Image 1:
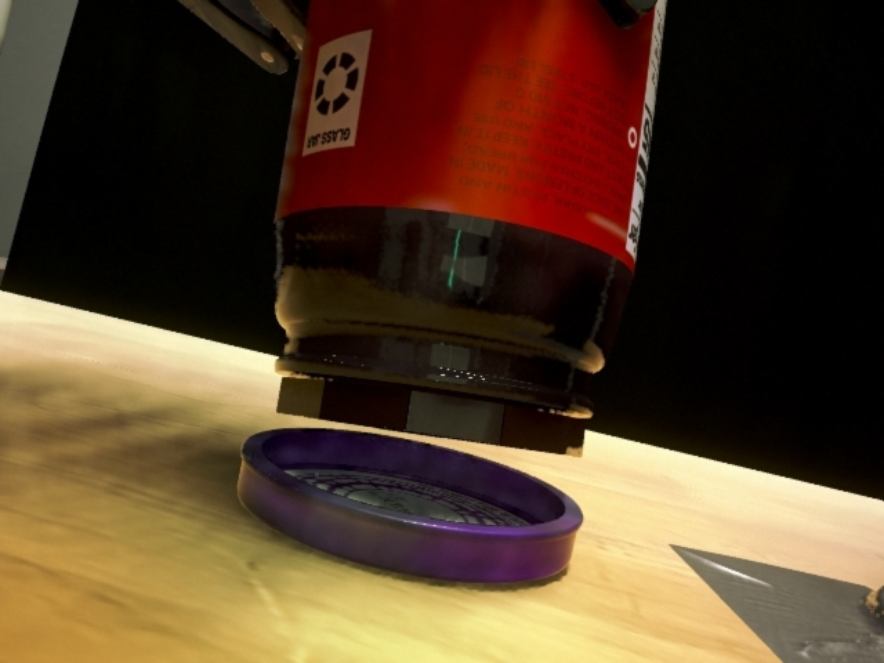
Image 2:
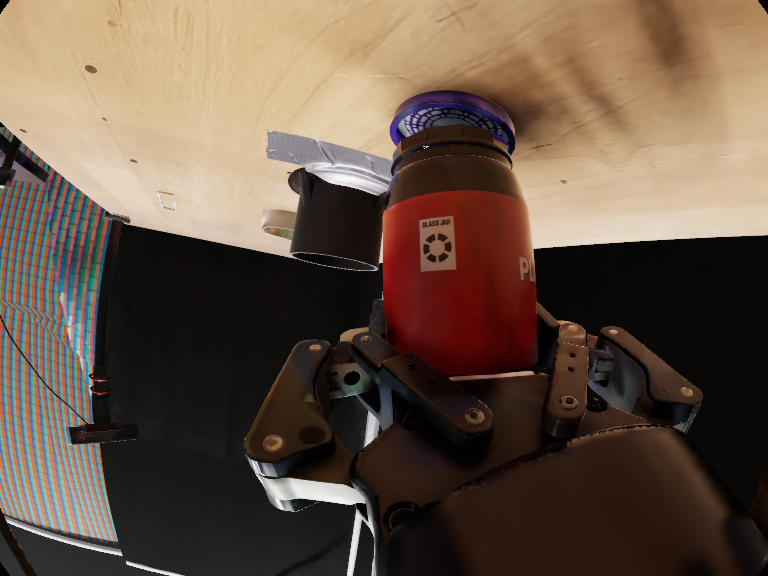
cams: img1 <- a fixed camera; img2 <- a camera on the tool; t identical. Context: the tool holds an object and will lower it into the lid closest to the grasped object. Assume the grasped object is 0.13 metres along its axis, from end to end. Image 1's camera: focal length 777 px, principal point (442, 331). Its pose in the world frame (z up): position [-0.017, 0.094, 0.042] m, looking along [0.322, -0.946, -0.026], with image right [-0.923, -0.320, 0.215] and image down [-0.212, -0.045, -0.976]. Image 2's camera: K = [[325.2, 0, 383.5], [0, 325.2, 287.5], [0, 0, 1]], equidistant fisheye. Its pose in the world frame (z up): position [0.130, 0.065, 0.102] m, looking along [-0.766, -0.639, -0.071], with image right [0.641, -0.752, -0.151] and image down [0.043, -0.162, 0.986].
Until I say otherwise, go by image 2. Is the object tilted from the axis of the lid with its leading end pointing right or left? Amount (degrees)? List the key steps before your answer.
Leading end at (450, 153)
50 mm back along its center line: (457, 246)
If it were straight, that would be at (440, 245)
The difference has a component of 17.5 px right
At about 2.08 px/mm, that's 17.5 / 2.08 = 8.4 mm
Its tail end leans asin(8.4 / 50) = 10° that way, so its leading end points left
Answer: left, 10°
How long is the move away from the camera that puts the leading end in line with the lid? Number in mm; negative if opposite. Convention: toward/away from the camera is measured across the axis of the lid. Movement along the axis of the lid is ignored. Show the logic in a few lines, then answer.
Image 2: leading end at (450, 153), lid at (452, 141)
Image 1: leading end at (427, 437), lid at (414, 473)
Let g be the gap along the axis, d the offset away from image 2's camera, and s the offset to the right in image 2
s ≈ -0.4 mm
In image 2 it looks 6.8 mm out along the axis: 0.85 g + 0.52 d = 6.8
In image 1 it looks 0.8 mm across the axis (right is positive): 0.86 d - 0.5 s = 0.8
Solving: g = 7.6 mm, d = 0.7 mm
Answer: -0.7
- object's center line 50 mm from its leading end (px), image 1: (461, 191)
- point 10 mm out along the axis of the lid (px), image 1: (425, 424)
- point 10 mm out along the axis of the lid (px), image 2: (450, 157)
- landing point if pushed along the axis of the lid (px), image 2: (451, 141)
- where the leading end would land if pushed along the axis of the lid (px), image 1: (418, 474)
